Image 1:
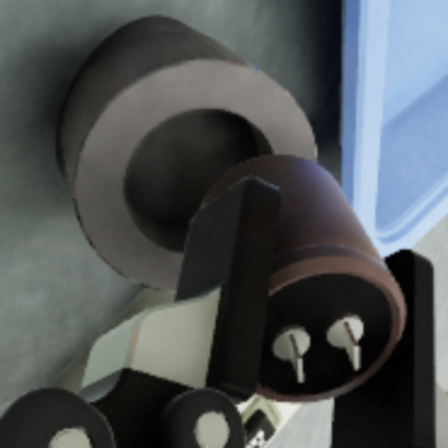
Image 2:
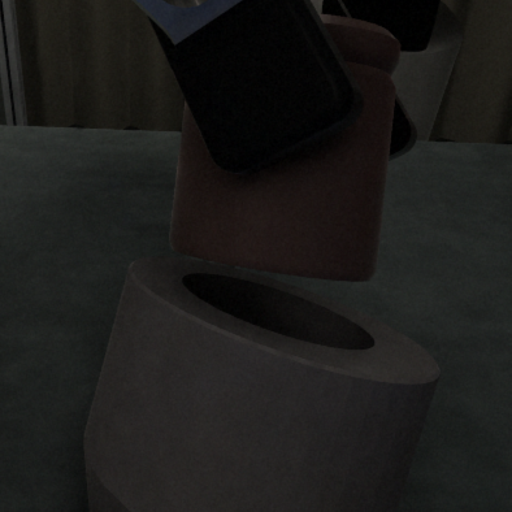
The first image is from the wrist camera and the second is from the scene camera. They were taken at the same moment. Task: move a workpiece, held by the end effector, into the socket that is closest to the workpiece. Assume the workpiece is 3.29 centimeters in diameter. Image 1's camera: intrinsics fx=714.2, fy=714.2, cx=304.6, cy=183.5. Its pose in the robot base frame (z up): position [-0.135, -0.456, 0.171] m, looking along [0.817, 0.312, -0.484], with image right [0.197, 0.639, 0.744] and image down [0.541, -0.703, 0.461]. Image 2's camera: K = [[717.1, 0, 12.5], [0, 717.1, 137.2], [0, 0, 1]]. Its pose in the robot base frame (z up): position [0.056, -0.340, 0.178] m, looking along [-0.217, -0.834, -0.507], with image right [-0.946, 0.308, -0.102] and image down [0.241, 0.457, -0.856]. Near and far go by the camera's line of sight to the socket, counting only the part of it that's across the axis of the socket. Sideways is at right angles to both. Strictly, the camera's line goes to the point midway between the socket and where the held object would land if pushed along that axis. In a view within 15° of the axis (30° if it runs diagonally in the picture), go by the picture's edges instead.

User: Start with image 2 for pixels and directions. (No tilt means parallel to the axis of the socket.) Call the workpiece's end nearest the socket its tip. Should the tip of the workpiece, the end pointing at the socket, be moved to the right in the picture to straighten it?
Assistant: No

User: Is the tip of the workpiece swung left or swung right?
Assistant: It's swung right.

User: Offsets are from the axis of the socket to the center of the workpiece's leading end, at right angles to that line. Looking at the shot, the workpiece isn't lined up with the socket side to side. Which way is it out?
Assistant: Left

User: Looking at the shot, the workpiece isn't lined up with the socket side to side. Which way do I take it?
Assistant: Right

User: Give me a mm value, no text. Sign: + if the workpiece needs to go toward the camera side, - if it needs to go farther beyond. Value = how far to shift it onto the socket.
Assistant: -13.3

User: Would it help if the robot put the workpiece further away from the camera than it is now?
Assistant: Yes

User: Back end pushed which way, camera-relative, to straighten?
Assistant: Toward the camera.

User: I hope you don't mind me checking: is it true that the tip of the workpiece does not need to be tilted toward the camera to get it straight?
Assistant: Yes
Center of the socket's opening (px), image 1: (203, 183)
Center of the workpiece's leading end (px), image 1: (270, 219)
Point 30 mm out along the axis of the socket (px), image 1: (242, 241)
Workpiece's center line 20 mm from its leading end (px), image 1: (292, 273)
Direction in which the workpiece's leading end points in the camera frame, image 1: [-0.25, -0.49, 0.83]
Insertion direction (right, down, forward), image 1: [-0.36, -0.36, 0.86]
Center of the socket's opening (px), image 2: (274, 307)
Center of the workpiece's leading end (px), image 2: (266, 262)
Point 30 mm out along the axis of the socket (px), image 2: (319, 151)
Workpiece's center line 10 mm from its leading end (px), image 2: (273, 203)
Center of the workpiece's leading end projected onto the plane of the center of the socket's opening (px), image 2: (251, 317)
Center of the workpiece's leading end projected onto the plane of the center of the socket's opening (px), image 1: (256, 201)

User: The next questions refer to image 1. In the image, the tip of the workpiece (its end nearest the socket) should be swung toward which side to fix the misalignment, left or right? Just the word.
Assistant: left

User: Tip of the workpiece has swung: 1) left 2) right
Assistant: 2
